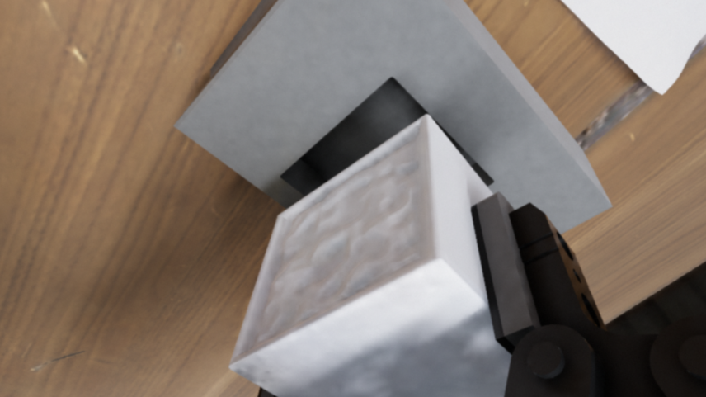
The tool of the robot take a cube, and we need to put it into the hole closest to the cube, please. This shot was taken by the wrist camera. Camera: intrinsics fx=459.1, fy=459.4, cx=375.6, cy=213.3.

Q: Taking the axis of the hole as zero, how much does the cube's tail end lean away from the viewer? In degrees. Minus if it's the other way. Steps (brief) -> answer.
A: Leading end at (403, 225)
50 mm back along its center line: (403, 380)
If it were straight, that would be at (400, 382)
The difference has a component of 1.9 px toward the viewer
At about 2.49 px/mm, that's 1.9 / 2.49 = 0.8 mm
Its tail end leans asin(0.8 / 50) = 1° that way, so its leading end points away from the viewer
Final answer: -1
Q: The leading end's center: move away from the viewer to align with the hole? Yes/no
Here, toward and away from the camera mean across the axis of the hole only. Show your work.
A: Leading end at (403, 225), hole at (385, 179)
Gap along the axis ≈ 30.9 mm
Pushed straight in, it lands at (404, 166)
Its miss has a component of 13.8 px toward the viewer
Scale that way ≈ 2.34 px/mm
Offset = 13.8 / 2.34 = 5.9 mm
Final answer: yes
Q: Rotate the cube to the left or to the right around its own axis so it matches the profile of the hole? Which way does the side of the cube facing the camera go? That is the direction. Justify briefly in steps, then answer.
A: Across its leading end, its midline runs from (335, 263) to (482, 179)
Matched to the hole, that would run from (341, 267) to (477, 174)
So it's rolled about 5° to the right
Final answer: left
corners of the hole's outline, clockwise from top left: (279, 176), (391, 75), (495, 181), (381, 255)
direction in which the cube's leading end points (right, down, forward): [0.04, -0.64, 0.77]
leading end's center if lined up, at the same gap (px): (381, 239)
